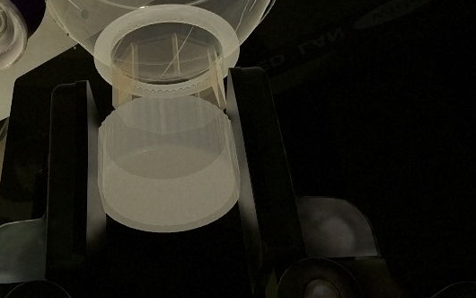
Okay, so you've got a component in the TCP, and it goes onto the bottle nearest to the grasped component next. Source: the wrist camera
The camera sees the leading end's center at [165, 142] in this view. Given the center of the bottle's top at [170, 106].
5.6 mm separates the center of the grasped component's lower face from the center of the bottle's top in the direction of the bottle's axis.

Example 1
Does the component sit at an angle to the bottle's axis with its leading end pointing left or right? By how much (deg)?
Left, 1°
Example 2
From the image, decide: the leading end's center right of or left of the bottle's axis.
Left
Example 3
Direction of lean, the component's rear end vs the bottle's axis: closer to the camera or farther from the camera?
Closer
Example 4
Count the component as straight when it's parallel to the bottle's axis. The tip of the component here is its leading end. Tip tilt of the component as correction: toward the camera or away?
As correction, the tip should be tilted 12° toward the camera.
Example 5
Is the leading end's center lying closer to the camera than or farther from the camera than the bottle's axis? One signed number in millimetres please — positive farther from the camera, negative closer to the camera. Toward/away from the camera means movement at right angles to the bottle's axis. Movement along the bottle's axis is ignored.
+5.1
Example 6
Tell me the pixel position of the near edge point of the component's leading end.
[161, 92]
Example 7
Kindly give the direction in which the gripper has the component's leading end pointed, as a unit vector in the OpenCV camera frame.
[-0.02, -0.71, 0.71]
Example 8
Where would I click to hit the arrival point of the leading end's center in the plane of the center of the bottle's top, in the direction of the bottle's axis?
[163, 119]
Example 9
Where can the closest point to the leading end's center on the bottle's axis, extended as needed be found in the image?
[172, 129]
